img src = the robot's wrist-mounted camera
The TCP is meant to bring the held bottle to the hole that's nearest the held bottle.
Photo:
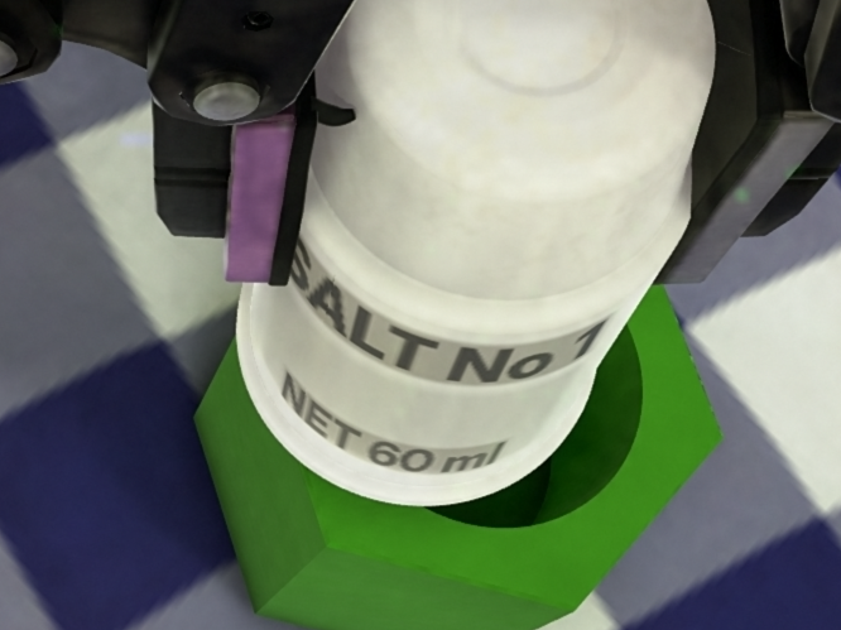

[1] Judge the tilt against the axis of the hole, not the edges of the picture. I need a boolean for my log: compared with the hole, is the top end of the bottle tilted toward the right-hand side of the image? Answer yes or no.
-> no
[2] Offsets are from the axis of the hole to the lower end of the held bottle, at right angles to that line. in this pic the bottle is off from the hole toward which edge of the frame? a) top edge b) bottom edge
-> b
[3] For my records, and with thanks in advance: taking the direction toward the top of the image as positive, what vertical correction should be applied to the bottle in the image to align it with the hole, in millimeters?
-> +4 mm
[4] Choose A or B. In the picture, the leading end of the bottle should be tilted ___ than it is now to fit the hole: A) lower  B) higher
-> B
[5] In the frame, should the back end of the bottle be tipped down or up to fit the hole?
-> down
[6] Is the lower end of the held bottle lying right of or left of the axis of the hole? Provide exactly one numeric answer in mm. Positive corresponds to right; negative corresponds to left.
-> -18
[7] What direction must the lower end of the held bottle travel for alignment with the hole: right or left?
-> Right
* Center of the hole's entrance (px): [490, 372]
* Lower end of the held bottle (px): [415, 334]
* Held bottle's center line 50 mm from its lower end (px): [491, 136]
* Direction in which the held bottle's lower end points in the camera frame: [0.00, 0.30, 0.95]
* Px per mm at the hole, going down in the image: 6.7
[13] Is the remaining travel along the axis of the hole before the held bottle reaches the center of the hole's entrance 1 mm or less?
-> No
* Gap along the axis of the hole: 24 mm
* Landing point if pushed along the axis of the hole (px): [365, 395]
